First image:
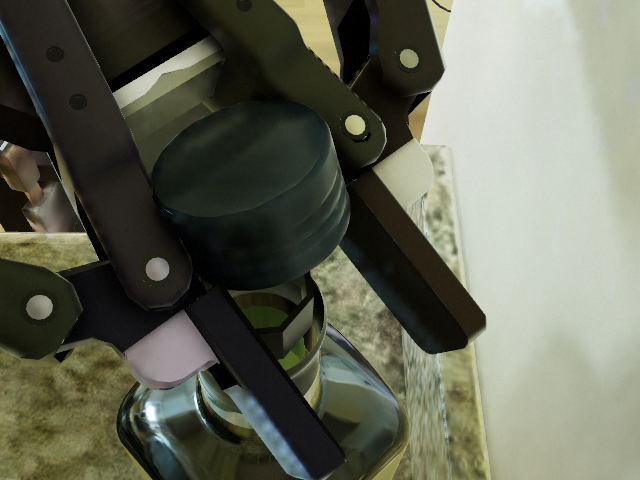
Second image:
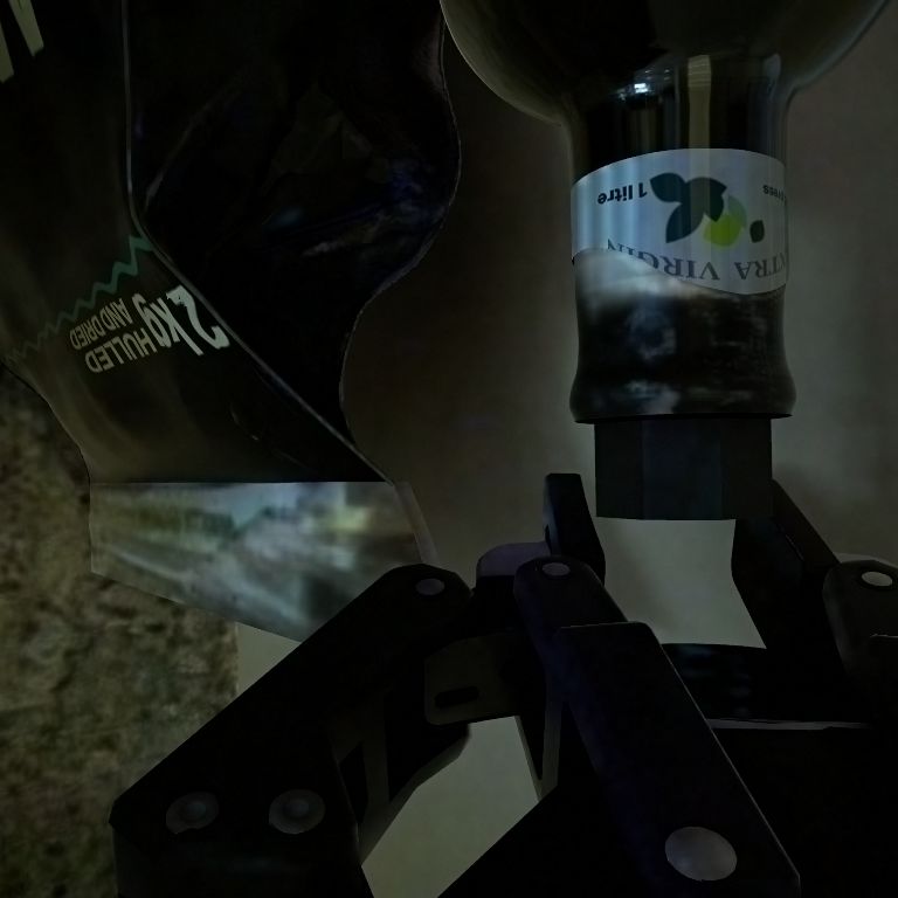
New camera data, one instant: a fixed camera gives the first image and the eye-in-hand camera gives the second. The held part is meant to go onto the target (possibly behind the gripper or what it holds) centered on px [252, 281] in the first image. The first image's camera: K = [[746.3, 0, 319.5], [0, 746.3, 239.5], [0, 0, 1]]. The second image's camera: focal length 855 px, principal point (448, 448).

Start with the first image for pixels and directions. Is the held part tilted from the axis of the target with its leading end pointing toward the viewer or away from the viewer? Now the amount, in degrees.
15° toward
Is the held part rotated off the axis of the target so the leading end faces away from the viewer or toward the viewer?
Toward
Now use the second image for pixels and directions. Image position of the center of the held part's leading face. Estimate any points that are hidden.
(697, 660)
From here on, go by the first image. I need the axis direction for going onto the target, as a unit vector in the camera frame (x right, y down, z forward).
[-0.04, 0.53, 0.85]
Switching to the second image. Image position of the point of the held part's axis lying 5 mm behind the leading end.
(698, 693)
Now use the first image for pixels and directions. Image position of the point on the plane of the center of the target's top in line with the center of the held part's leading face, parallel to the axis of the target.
(268, 283)
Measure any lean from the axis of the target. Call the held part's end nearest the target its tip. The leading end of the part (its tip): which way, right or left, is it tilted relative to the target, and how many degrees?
Right, 14°
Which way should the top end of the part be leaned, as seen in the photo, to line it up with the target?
Right
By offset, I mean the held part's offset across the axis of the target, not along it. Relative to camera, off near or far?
Near
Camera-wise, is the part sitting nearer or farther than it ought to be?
nearer
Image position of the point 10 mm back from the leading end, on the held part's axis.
(250, 185)
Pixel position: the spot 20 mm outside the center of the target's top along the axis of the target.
(248, 230)
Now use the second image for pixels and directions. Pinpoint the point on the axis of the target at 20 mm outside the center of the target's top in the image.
(684, 646)
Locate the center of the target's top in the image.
(682, 514)
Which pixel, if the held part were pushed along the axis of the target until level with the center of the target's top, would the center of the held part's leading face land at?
(693, 513)
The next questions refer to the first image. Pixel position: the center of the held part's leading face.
(266, 225)
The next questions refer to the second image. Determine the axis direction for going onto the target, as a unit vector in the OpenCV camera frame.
[-0.02, -1.00, 0.02]
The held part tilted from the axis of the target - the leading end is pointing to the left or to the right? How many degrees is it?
1° left
